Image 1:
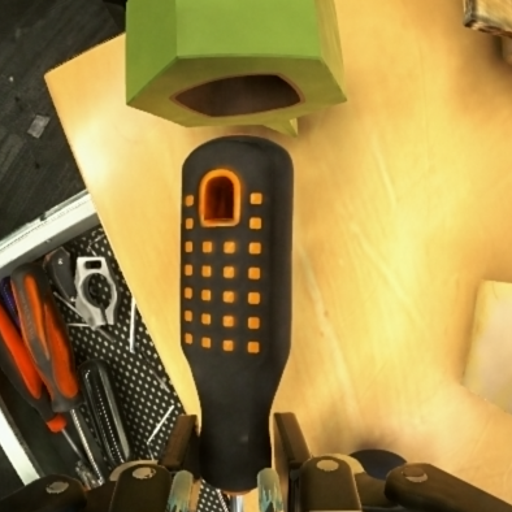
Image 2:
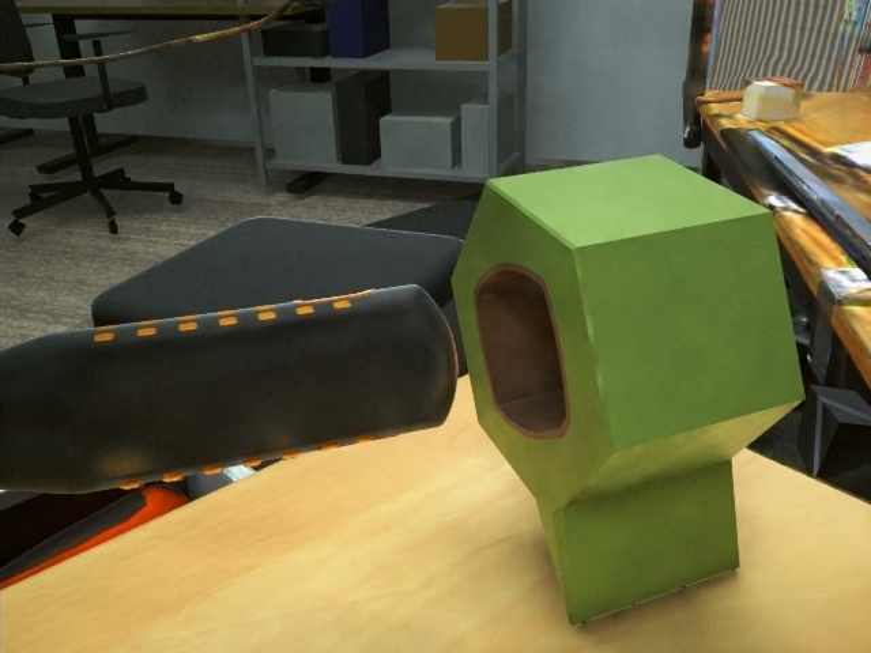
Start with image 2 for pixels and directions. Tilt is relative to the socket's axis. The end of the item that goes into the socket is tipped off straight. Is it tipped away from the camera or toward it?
toward
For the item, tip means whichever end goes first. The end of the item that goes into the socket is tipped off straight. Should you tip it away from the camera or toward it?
away
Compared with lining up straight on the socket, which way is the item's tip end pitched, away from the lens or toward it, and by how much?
Toward the lens, 3°
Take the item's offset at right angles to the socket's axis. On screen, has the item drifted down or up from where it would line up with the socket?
Up
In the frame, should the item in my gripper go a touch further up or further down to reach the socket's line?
down
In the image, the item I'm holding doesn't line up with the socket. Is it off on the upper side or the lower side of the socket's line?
upper
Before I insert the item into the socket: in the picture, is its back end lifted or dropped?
Lifted
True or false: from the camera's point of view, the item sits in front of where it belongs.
True
